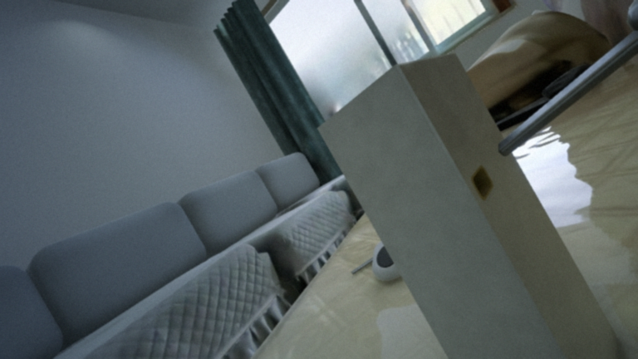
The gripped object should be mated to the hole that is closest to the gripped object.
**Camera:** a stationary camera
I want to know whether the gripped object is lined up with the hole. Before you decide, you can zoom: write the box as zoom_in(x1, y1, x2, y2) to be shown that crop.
zoom_in(368, 0, 638, 270)
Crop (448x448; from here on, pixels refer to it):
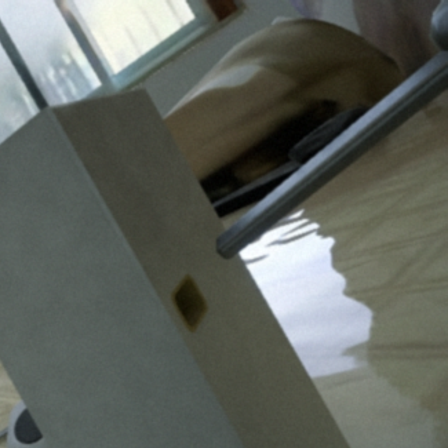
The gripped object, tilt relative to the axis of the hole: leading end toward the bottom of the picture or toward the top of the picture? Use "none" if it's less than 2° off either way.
down
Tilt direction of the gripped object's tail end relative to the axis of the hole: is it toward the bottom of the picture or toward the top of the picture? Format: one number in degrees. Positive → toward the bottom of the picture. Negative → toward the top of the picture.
-20
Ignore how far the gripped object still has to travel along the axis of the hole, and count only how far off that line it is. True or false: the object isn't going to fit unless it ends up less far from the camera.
True
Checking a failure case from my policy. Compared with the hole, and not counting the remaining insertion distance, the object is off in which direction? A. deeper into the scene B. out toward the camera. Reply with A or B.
A
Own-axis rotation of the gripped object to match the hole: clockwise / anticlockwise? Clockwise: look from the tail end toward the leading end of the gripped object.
clockwise
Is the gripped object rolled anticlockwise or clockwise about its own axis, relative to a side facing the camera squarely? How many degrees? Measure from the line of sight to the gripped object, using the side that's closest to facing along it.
anticlockwise, 15°
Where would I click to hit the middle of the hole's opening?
(190, 302)
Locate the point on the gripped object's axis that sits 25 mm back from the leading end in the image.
(407, 99)
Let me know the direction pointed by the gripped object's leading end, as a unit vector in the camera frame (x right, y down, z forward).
[-0.47, 0.64, 0.61]
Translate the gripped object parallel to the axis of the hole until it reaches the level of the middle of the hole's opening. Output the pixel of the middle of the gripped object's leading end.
(184, 264)
